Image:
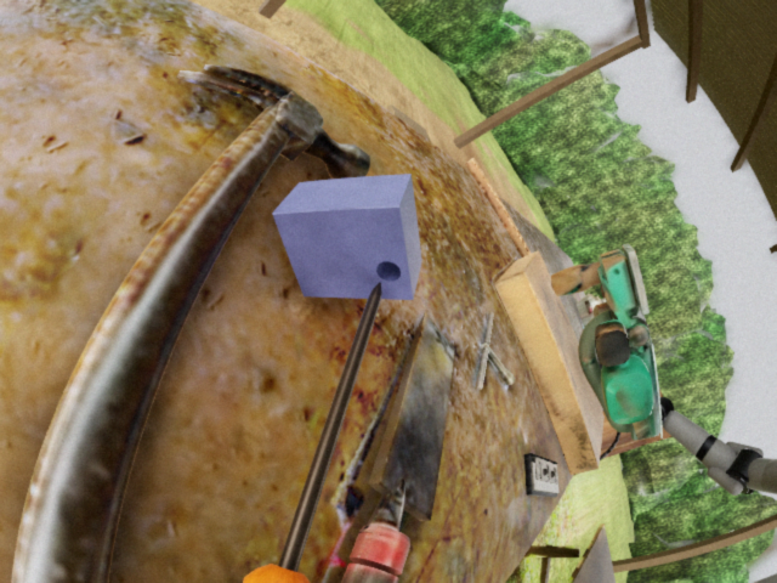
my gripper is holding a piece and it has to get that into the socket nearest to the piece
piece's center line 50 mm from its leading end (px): [351, 369]
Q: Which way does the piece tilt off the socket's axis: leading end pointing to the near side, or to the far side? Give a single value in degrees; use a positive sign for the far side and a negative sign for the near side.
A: 0
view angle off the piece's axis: 43°
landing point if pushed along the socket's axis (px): [380, 281]
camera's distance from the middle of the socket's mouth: 16.5 cm
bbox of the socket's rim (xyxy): [376, 261, 400, 281]
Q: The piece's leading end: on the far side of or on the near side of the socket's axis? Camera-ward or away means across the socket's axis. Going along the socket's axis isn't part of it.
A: far side
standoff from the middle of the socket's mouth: 0.7 mm
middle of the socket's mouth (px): [388, 271]
